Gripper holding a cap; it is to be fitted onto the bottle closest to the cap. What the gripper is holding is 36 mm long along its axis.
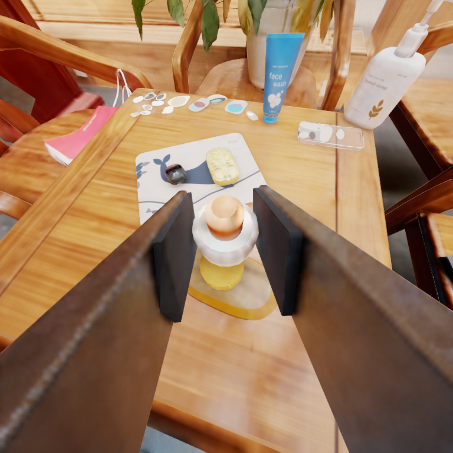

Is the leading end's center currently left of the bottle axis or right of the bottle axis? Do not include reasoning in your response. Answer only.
Right

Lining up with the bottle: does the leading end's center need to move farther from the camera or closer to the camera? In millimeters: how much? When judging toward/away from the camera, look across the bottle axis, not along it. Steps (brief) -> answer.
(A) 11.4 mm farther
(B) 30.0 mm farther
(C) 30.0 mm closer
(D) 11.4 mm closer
Leading end at (226, 238), bottle at (221, 263)
Gap along the axis ≈ 7.5 mm
Pushed straight on, it lands at (226, 243)
Its miss has a component of 19.1 px farther from the camera
Scale that way ≈ 1.67 px/mm
Offset = 19.1 / 1.67 = 11.4 mm
=> D

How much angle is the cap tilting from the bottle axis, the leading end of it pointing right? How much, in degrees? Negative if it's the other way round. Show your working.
Leading end at (226, 238)
30 mm back along its center line: (224, 214)
If it were straight, that would be at (223, 209)
The difference has a component of 0.2 px right
At about 2.51 px/mm, that's 0.2 / 2.51 = 0.1 mm
Its rear end leans asin(0.1 / 30) = 0° that way
=> 0

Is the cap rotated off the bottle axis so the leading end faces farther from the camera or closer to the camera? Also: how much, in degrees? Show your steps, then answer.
Leading end at (226, 238)
30 mm back along its center line: (224, 214)
If it were straight, that would be at (223, 209)
The difference has a component of 4.6 px closer to the camera
At about 2.15 px/mm, that's 4.6 / 2.15 = 2.1 mm
Its rear end leans asin(2.1 / 30) = 4° that way, so its leading end points farther from the camera
=> Farther, 4°

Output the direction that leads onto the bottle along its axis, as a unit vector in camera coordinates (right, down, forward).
[0.04, 0.45, 0.89]

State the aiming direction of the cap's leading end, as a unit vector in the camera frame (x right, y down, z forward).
[0.02, 0.38, 0.92]

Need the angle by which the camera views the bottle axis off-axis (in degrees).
15°
